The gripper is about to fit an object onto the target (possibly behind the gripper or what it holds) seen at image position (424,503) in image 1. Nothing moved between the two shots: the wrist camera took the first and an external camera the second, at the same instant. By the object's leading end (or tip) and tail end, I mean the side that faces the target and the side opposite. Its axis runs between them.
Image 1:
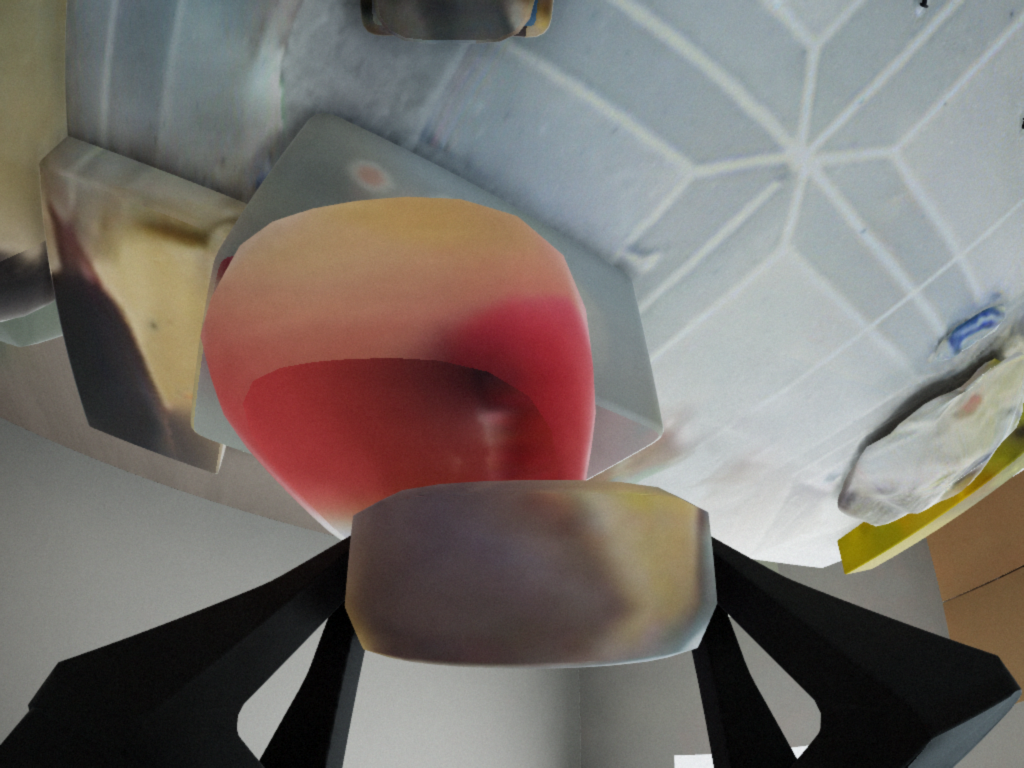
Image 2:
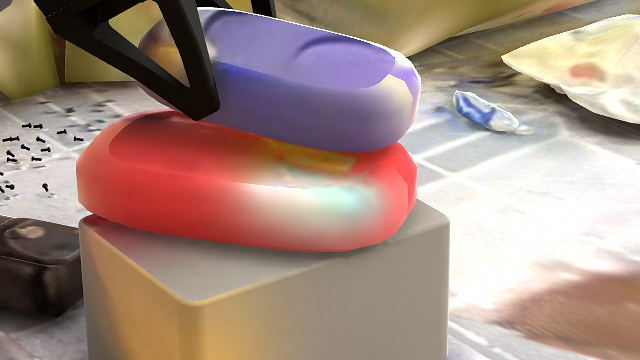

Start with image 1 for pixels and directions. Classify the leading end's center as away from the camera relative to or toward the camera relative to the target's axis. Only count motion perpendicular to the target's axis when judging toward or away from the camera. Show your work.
Image 1: leading end at (527, 547), target at (424, 503)
Image 2: leading end at (273, 104), target at (243, 147)
Let g be the gap along the axis, d the offset away from image 1's camera, and s the offset to the right in image 1
s ≈ 27.8 mm
In image 1 it looks 9.4 mm out along the axis: 0.93 g + 0.37 d - 0.04 s = 9.4
In image 2 it looks 14.4 mm across the axis (right is positive): 0.88 d + 0.48 s = 14.4
Solving: g = 10.8 mm, d = 1.2 mm
So: away

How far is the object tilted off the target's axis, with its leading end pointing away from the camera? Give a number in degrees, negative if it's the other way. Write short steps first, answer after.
If it were straight, the object would be seen about 73° from end-on
It's seen about 80° from end-on
Its tail end leans 80 - 73 = 7° away from the camera, so its leading end points toward the camera
So: -7

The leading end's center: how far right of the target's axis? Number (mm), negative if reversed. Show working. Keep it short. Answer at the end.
Leading end at (527, 547), target at (424, 503)
Gap along the axis ≈ 10.9 mm
Pushed straight on, it lands at (527, 510)
Its miss has a component of 103.5 px right
Scale that way ≈ 3.72 px/mm
Offset = 103.5 / 3.72 = 27.8 mm
So: 27.8
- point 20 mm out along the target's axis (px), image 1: (418, 575)
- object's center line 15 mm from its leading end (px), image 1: (527, 604)
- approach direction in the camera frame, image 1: [0.00, -0.81, 0.59]
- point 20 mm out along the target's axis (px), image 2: (242, 106)
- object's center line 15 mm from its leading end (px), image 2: (276, 74)
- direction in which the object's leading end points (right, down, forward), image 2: [-0.10, 0.88, 0.47]
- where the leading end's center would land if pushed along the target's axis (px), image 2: (273, 125)
